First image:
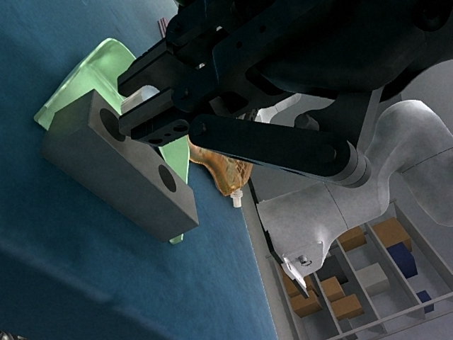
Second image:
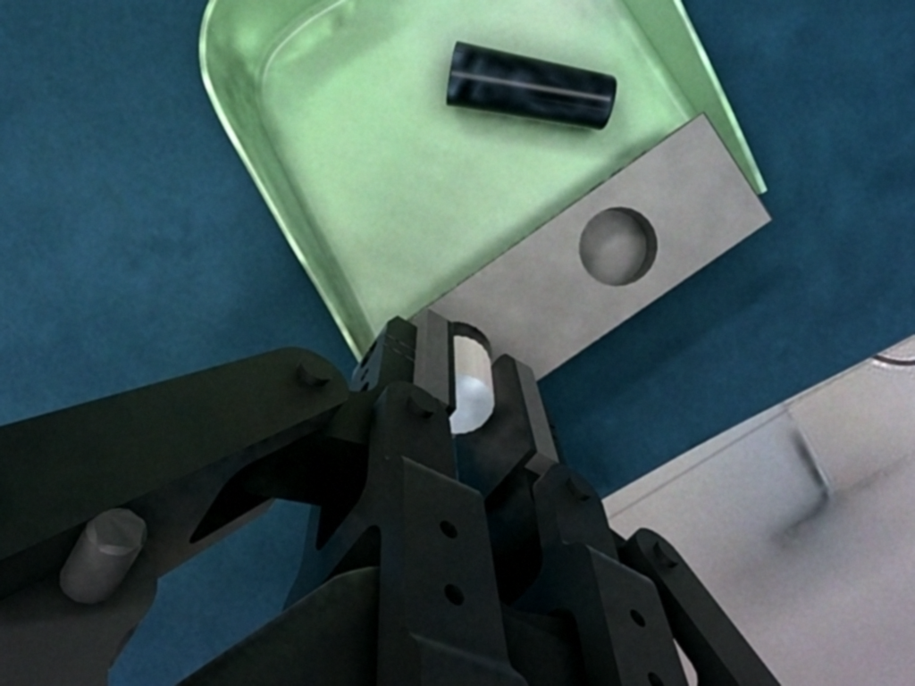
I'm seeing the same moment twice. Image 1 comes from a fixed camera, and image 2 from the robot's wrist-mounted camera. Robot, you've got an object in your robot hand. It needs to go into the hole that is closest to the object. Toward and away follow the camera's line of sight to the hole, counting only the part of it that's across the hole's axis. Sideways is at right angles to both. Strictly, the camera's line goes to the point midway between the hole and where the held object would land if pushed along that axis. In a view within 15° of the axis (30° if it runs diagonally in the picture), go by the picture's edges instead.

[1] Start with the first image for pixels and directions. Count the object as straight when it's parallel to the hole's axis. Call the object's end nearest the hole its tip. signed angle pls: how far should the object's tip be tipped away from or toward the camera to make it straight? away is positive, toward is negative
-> -23°

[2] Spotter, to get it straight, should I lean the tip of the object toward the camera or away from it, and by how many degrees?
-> Toward the camera, 23°

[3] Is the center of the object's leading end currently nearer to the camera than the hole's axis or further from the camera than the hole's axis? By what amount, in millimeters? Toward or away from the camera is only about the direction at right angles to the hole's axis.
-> 0.5 mm further

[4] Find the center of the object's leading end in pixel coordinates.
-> (133, 113)

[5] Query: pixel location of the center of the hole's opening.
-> (113, 125)

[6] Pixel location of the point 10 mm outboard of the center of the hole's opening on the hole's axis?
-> (129, 115)

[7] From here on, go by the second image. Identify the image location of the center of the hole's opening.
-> (455, 360)

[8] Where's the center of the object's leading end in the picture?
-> (456, 365)

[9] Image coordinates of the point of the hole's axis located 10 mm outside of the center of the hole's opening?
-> (455, 365)

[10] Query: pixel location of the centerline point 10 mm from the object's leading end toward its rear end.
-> (456, 388)

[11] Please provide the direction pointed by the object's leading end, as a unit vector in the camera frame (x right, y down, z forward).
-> [-0.01, -0.49, 0.87]

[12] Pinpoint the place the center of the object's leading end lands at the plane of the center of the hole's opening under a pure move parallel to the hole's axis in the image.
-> (456, 357)

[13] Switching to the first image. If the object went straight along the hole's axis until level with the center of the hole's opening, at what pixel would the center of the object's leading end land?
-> (113, 125)

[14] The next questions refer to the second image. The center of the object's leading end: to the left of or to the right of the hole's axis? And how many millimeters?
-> 0.2 mm right
